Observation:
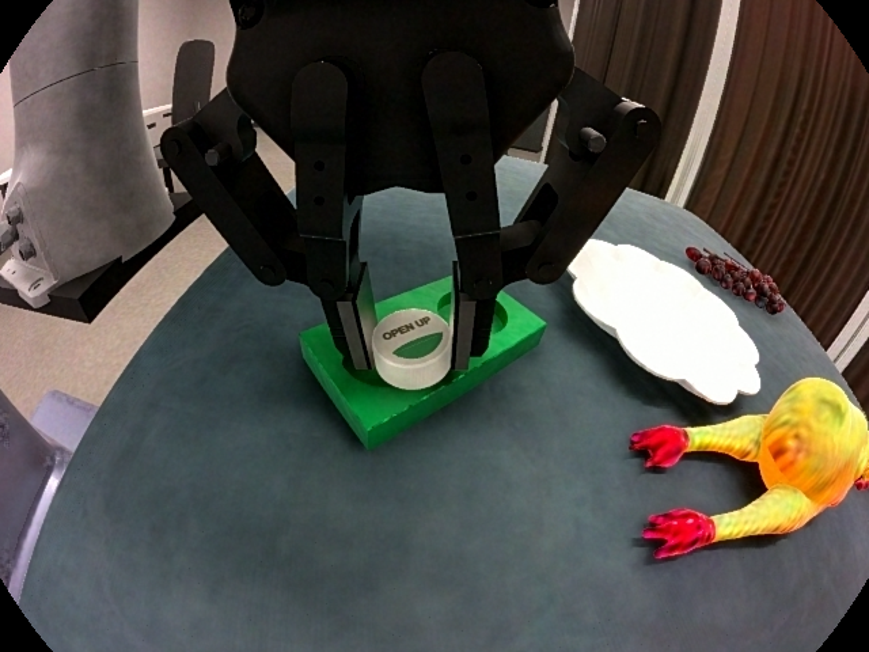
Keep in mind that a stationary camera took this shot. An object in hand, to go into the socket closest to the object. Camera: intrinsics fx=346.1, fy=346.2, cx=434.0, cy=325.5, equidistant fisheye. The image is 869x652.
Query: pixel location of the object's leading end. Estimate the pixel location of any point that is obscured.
(413, 358)
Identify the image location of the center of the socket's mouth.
(383, 352)
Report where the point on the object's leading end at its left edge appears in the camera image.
(375, 358)
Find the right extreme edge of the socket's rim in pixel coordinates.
(426, 356)
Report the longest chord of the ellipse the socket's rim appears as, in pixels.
86
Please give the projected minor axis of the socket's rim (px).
62
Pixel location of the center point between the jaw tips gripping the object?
(412, 341)
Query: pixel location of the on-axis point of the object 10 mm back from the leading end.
(411, 341)
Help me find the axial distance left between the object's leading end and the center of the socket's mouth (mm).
2.8
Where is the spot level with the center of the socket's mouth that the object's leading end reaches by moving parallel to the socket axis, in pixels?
(412, 362)
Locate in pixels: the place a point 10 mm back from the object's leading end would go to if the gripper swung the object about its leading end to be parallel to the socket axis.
(415, 340)
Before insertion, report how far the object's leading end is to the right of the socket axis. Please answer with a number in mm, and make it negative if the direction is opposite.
12.6
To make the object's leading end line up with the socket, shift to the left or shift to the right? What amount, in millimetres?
12.6 mm left
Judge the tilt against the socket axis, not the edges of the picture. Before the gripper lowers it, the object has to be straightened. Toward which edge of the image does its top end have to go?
Right
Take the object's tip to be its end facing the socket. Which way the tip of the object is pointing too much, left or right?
It points too much to the right.
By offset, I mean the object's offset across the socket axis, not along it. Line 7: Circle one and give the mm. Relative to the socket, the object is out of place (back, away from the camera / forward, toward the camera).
Forward, toward the camera, 4.5 mm
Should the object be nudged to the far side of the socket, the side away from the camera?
Yes
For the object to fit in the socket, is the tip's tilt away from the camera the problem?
Yes
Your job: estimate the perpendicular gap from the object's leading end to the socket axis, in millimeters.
13.4
